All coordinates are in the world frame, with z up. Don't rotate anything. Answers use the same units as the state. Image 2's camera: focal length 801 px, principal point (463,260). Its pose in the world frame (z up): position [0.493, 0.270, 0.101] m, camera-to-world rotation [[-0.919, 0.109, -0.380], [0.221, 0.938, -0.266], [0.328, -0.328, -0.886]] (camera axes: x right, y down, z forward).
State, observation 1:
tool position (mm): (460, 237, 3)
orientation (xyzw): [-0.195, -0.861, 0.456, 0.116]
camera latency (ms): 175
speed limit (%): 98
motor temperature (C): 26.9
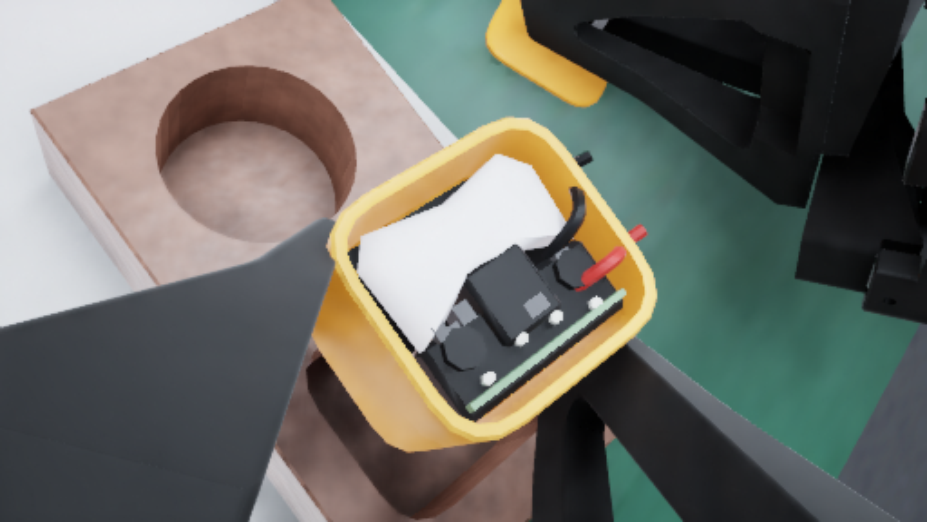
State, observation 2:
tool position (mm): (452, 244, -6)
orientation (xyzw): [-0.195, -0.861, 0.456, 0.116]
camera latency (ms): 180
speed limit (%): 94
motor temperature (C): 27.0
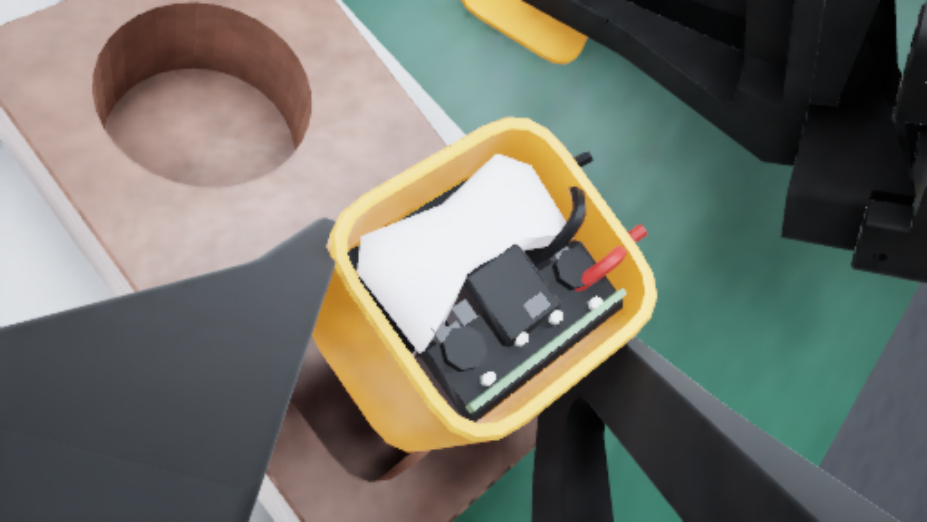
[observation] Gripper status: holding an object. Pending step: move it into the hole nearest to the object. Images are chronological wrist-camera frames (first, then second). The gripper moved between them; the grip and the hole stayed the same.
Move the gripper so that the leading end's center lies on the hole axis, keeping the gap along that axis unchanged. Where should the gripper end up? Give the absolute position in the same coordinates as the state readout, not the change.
(455, 243, -6)
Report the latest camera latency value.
180 ms
